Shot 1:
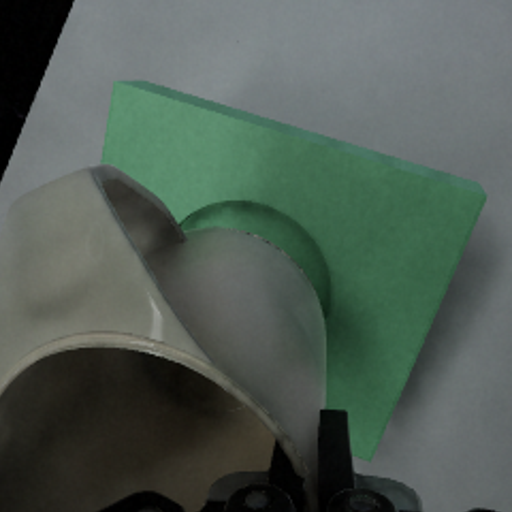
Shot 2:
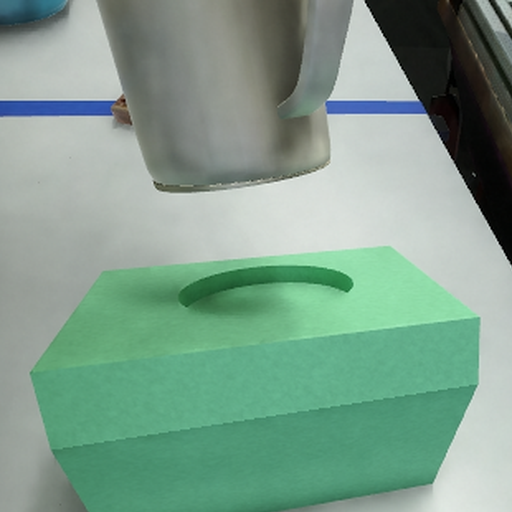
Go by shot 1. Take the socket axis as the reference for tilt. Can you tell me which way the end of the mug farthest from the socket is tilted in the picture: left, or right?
Right

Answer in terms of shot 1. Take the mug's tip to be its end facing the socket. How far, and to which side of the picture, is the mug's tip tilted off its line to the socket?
6° to the left

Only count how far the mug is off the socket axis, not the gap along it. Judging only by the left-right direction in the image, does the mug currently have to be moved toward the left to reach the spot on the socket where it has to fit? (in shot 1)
Yes

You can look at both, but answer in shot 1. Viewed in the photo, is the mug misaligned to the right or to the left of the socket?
Right

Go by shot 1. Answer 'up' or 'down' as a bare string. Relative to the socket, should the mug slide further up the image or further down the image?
down

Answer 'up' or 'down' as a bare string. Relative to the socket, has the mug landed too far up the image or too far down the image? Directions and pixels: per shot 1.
up

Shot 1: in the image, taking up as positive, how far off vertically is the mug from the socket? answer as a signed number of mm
+5.5 mm
